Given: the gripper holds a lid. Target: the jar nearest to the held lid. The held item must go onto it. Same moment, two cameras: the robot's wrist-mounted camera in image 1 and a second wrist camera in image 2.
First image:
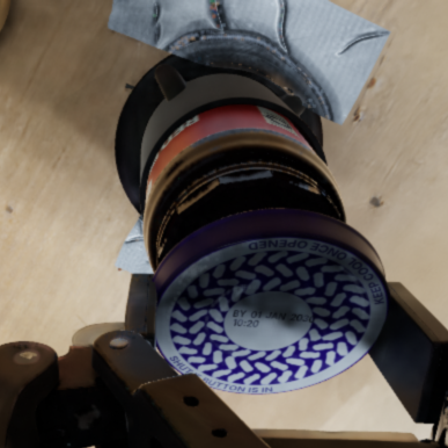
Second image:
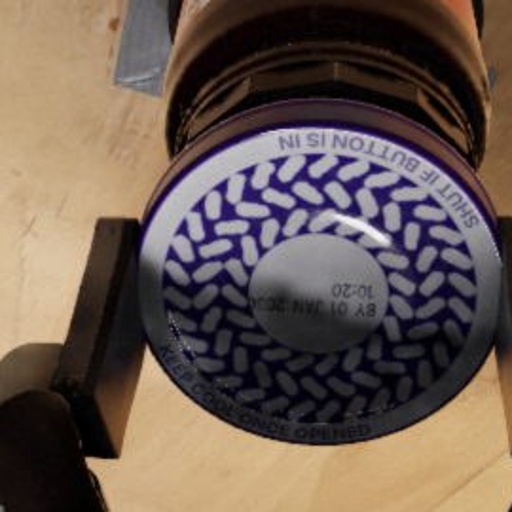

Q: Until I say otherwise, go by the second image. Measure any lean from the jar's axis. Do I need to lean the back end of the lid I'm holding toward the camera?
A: No.
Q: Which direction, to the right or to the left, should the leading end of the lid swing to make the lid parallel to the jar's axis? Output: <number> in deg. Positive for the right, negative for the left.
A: -1
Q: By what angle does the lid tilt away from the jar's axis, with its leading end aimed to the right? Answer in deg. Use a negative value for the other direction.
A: 1
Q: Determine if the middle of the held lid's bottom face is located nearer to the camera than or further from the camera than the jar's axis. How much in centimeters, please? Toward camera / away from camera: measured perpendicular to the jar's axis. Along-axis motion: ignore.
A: Nearer, 0.1 cm
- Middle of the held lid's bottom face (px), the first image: (264, 300)
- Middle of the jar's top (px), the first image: (254, 268)
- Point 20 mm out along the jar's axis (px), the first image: (263, 301)
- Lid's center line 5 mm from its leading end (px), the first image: (266, 313)
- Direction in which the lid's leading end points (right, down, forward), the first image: [0.01, -0.69, 0.72]
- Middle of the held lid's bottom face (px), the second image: (319, 272)
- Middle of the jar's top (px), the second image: (324, 208)
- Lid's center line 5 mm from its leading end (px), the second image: (318, 286)
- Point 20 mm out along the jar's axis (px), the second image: (322, 281)
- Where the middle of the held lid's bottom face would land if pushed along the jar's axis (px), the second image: (320, 205)
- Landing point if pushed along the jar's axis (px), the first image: (255, 271)
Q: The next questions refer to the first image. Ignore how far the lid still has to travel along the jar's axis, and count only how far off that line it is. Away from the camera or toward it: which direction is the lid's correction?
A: Toward the camera.
